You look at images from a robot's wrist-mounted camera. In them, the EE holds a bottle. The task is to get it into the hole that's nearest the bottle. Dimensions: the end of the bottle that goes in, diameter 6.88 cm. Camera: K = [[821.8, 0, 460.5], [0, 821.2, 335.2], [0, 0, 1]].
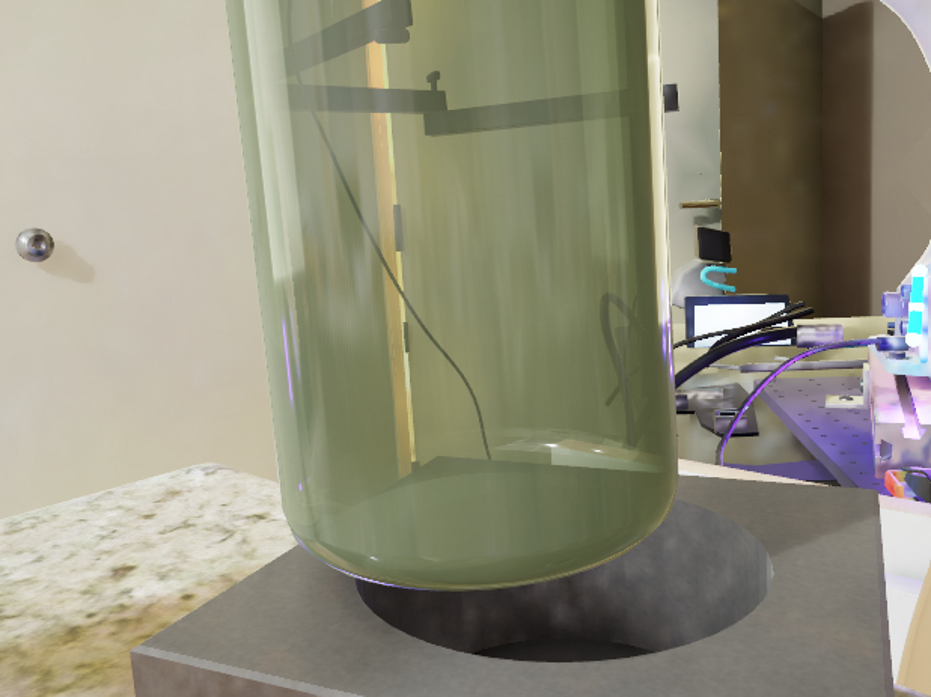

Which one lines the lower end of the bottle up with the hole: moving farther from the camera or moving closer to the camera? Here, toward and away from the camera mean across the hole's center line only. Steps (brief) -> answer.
Lower end at (482, 519), hole at (557, 553)
Gap along the axis ≈ 5.1 mm
Pushed straight in, it lands at (483, 546)
Its miss has a component of 10.2 px farther from the camera
Scale that way ≈ 2.29 px/mm
Offset = 10.2 / 2.29 = 4.5 mm
Answer: Closer
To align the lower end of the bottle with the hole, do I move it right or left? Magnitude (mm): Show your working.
Lower end at (482, 519), hole at (557, 553)
Gap along the axis ≈ 5.1 mm
Pushed straight in, it lands at (483, 546)
Its miss has a component of 73.3 px left
Scale that way ≈ 5.67 px/mm
Offset = 73.3 / 5.67 = 12.9 mm
Answer: Right, 12.9 mm
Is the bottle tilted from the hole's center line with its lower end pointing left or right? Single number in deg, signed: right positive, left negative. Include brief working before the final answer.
Lower end at (482, 519)
50 mm back along its center line: (460, 239)
If it were straight, that would be at (464, 238)
The difference has a component of 4.7 px left
At about 5.86 px/mm, that's 4.7 / 5.86 = 0.8 mm
Its back end leans asin(0.8 / 50) = 1° that way, so its lower end points right
Answer: +1
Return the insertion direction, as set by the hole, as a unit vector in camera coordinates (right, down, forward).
[0.06, 0.99, 0.14]
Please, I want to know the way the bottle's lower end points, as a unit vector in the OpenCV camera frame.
[0.08, 0.99, 0.14]
